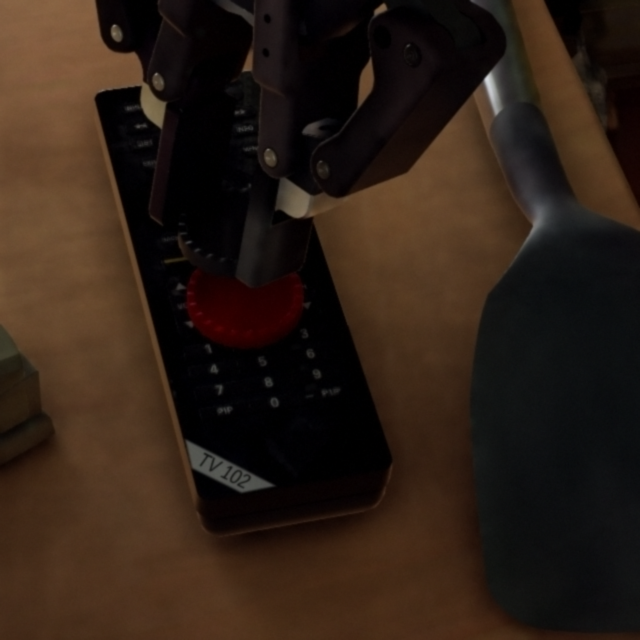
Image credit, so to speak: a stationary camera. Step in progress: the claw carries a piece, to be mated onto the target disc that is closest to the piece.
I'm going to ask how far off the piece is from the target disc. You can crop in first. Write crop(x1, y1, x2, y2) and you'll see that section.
crop(100, 170, 350, 420)
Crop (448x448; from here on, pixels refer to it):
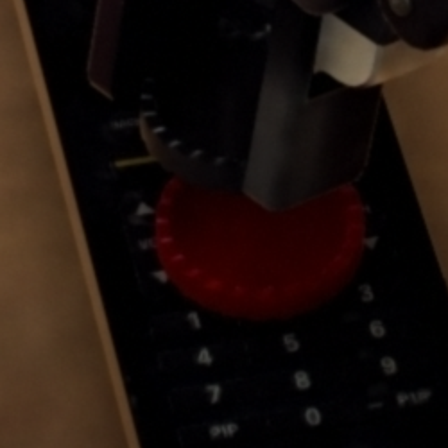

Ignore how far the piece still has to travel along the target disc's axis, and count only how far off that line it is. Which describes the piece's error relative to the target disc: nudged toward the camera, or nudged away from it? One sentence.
It's nudged away from the camera.

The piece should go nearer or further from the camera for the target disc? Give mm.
Nearer, 8.7 mm.

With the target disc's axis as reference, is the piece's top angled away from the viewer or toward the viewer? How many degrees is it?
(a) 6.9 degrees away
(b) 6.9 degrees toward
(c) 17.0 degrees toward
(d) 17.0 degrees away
a

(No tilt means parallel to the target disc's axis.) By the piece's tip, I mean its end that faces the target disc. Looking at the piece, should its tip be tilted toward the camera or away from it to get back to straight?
away

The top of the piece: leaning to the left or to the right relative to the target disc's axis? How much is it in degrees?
left, 0.8 degrees

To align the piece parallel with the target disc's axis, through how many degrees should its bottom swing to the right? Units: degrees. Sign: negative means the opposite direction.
-0.8

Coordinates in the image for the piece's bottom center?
(245, 127)

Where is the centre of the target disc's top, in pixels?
(260, 217)

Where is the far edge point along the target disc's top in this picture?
(262, 139)

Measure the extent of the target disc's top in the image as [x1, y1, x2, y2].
[156, 139, 363, 296]

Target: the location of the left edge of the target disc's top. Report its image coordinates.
(155, 214)

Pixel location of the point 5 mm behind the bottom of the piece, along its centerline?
(245, 103)

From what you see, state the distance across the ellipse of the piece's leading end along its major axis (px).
210 px

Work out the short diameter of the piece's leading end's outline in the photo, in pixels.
137 px

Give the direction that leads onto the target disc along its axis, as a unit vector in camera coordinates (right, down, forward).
[-0.05, 0.65, 0.76]

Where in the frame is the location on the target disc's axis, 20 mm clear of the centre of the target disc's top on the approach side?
(263, 132)

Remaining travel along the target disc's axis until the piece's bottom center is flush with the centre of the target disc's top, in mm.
11.4 mm

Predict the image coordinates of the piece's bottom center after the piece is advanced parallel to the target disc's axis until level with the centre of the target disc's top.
(244, 175)
